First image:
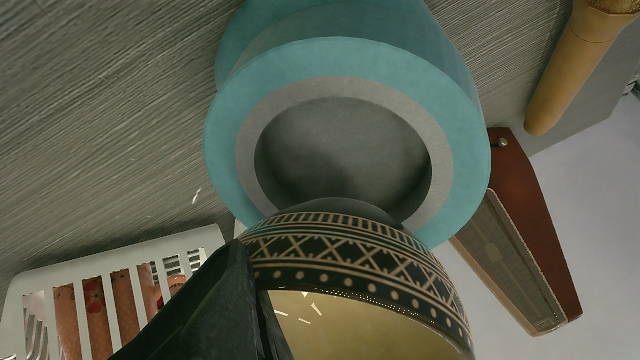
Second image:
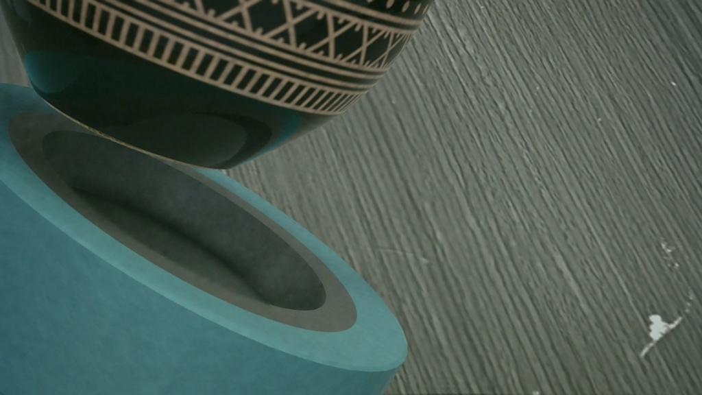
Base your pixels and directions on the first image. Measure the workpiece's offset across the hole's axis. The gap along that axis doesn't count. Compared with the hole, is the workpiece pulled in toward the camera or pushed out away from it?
Pushed out
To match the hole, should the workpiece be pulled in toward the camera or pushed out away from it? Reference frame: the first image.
Pulled in
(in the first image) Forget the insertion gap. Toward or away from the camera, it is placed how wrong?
Too far away from the camera
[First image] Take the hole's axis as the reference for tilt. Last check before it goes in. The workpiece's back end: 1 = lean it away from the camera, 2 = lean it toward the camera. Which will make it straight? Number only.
2
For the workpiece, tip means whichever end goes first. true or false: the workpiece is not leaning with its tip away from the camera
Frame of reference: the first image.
true
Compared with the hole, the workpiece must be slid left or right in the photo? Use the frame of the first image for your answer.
Left
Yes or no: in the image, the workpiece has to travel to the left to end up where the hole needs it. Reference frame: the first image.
Yes
